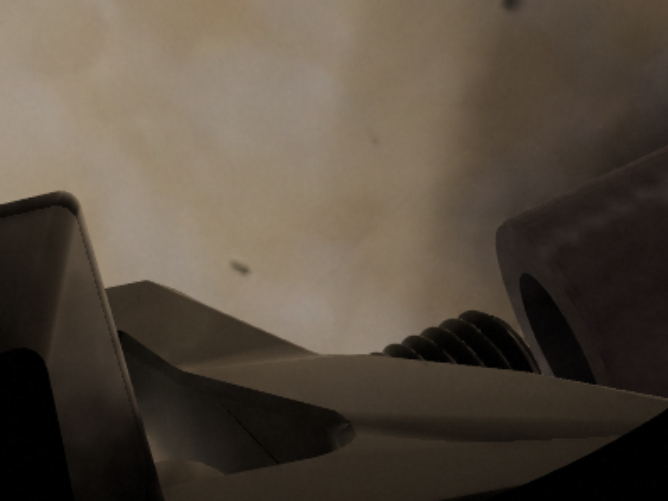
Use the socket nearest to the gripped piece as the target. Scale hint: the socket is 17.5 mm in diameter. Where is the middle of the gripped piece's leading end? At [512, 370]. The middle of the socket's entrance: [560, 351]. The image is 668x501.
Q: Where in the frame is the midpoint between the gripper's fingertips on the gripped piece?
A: [148, 473]
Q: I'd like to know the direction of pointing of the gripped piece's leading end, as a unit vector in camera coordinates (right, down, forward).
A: [0.91, -0.38, 0.15]
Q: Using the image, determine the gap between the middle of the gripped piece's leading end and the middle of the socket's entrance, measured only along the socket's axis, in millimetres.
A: 6.9
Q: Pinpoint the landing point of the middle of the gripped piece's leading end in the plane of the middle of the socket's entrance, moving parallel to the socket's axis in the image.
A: [582, 339]
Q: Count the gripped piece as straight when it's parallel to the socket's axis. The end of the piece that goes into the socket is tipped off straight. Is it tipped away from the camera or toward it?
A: away
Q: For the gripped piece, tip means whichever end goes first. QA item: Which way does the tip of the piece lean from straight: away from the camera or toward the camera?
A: The tip leans 15° away from the camera.
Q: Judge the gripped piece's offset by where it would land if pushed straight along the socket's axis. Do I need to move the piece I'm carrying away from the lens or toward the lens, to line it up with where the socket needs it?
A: I need to move it away from the lens.
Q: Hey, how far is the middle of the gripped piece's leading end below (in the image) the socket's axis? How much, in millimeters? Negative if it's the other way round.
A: -0.2
